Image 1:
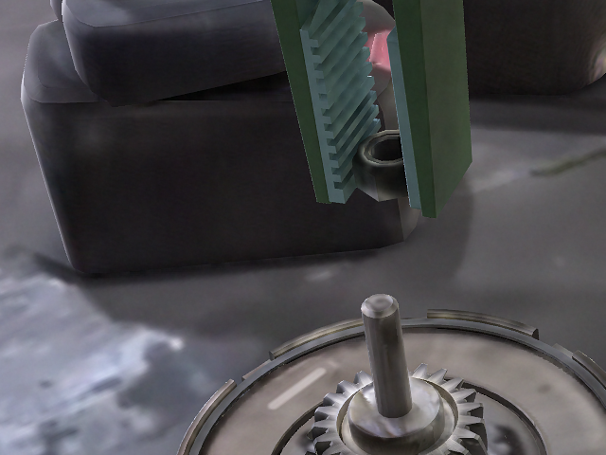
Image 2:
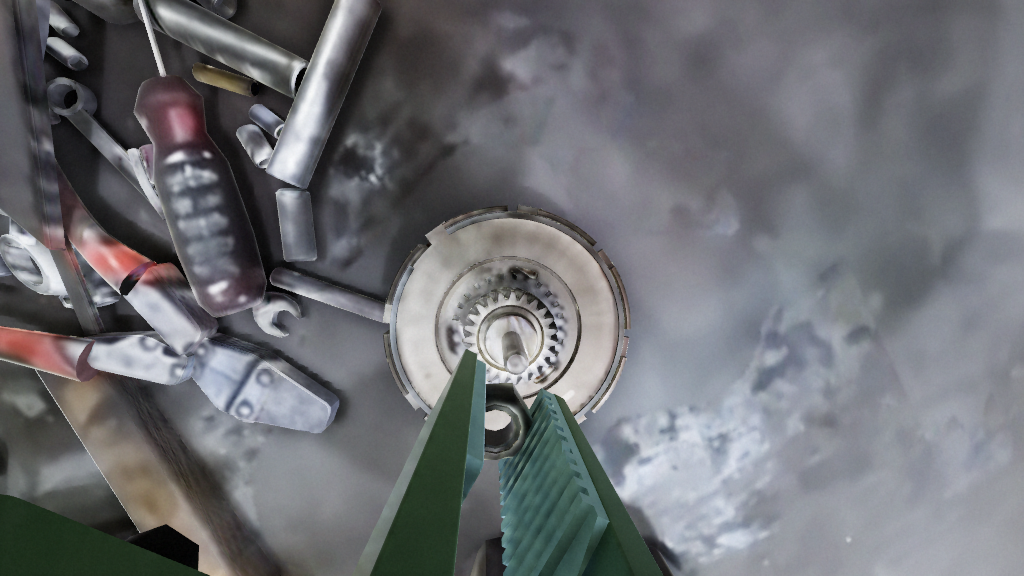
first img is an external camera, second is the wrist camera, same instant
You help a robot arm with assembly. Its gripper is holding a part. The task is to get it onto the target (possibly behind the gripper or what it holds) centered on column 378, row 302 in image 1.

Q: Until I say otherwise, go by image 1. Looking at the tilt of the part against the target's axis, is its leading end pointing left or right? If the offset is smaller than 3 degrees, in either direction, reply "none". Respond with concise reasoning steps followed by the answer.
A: Leading end at (394, 177)
10 mm back along its center line: (389, 142)
If it were straight, that would be at (389, 142)
The difference has a component of 0.5 px left
At about 4.31 px/mm, that's 0.5 / 4.31 = 0.1 mm
Its back end leans asin(0.1 / 10) = 1° that way, so its leading end points right
Answer: none

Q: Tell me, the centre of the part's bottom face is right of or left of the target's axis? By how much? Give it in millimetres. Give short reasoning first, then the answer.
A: Leading end at (394, 177), target at (378, 302)
Gap along the axis ≈ 33.9 mm
Pushed straight on, it lands at (409, 289)
Its miss has a component of 32.5 px right
Scale that way ≈ 4.07 px/mm
Offset = 32.5 / 4.07 = 8.0 mm
Answer: 8.0 mm right

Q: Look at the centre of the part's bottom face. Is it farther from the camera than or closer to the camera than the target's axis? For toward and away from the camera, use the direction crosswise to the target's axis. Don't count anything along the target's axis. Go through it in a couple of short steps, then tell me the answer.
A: Image 1: leading end at (394, 177), target at (378, 302)
Image 2: leading end at (494, 413), target at (516, 363)
Let g be the gap along the axis, d the offset away from image 1's camera, and s the offset to the right in image 1
s ≈ 8.0 mm
In image 1 it looks 28.5 mm out along the axis: 0.78 g + 0.63 d - 0.01 s = 28.5
In image 2 it looks 11.5 mm out along the axis: 0.3 g + 0.93 d - 0.23 s = 11.5
Solving: g = 33.9 mm, d = 3.4 mm
Answer: Farther

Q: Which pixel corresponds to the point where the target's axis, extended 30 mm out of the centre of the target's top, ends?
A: (364, 204)

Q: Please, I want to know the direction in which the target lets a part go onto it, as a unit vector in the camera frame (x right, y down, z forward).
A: [0.14, 0.79, 0.59]

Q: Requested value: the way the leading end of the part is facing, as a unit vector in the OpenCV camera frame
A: [0.15, 0.80, 0.58]

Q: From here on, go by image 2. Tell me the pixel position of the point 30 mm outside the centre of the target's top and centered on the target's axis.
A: (523, 395)

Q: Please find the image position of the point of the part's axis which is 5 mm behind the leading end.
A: (495, 422)

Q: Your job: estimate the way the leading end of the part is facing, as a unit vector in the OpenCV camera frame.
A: [-0.07, -0.11, 0.99]

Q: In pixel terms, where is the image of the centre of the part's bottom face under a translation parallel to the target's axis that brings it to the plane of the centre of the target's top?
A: (494, 373)

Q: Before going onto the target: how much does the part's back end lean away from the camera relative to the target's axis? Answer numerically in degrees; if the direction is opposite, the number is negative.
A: 1
